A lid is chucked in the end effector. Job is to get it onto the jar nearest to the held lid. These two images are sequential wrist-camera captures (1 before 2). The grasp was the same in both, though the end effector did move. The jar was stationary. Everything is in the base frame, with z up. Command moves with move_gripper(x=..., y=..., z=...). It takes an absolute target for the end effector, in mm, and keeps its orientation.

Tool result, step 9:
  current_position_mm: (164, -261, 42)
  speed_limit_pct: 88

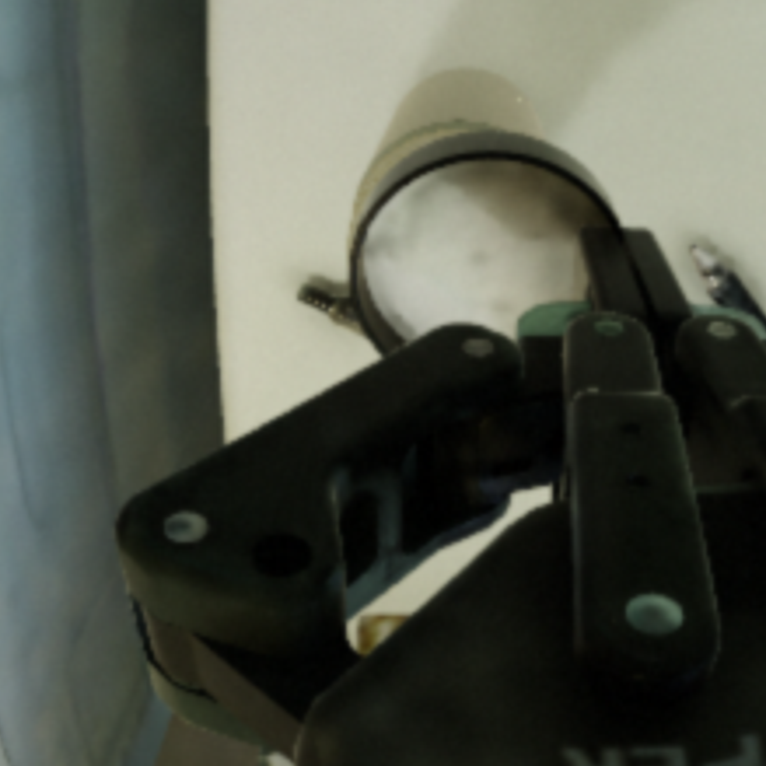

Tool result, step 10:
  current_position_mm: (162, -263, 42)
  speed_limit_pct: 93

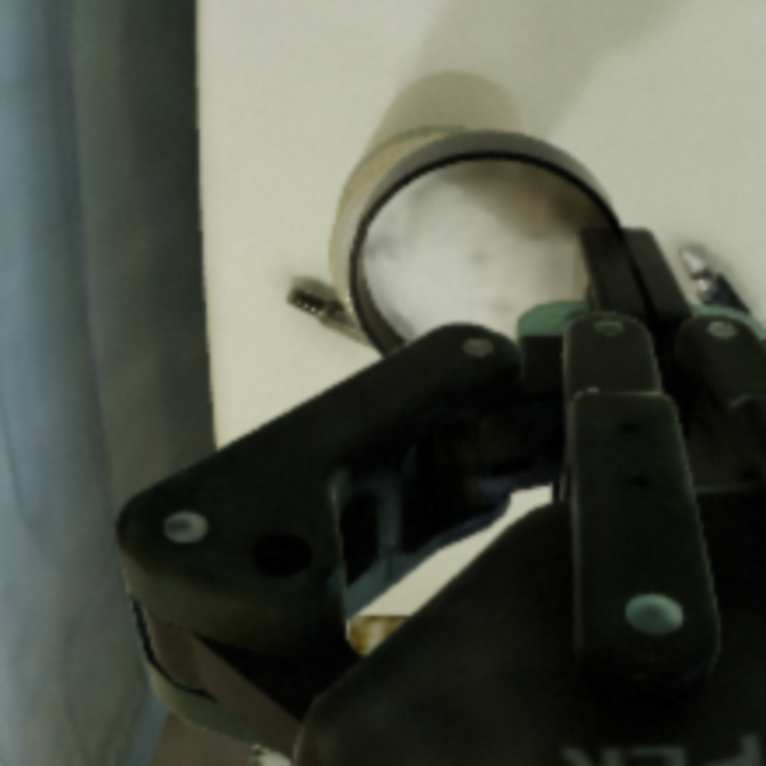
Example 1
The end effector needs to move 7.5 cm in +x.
move_gripper(x=237, y=-263, z=42)
